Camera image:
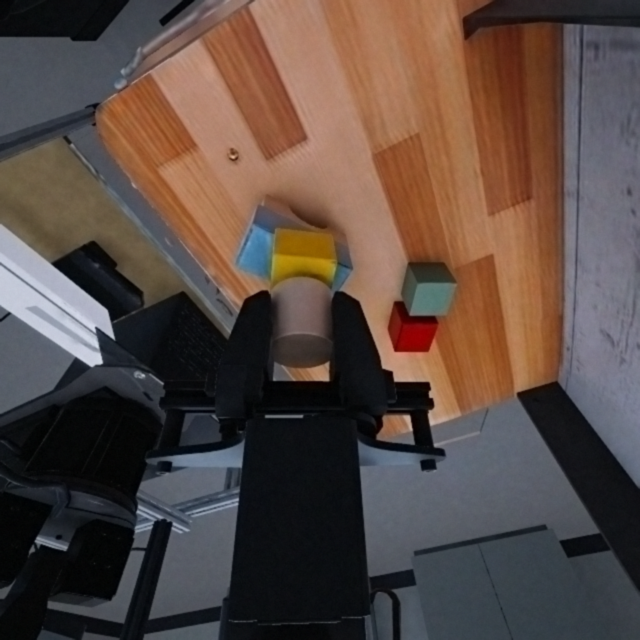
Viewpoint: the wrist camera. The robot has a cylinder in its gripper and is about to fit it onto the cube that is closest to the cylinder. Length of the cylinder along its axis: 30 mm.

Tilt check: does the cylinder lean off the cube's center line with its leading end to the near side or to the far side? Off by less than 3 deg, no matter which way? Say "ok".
Near side

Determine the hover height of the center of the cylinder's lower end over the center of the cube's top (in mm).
5.4 mm

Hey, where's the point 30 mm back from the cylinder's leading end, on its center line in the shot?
(300, 351)

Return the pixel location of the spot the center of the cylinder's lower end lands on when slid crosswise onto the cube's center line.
(302, 291)

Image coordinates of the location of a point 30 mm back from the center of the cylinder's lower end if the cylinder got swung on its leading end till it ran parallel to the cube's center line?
(302, 340)

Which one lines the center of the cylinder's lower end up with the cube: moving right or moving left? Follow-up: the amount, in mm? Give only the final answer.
Right, 0.4 mm

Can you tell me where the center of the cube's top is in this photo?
(301, 284)

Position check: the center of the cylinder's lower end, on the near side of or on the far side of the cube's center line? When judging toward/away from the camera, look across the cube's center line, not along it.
Far side

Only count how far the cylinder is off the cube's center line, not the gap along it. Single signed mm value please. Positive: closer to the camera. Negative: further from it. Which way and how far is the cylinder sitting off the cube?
-3.2

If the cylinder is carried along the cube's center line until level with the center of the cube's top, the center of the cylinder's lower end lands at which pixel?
(301, 290)
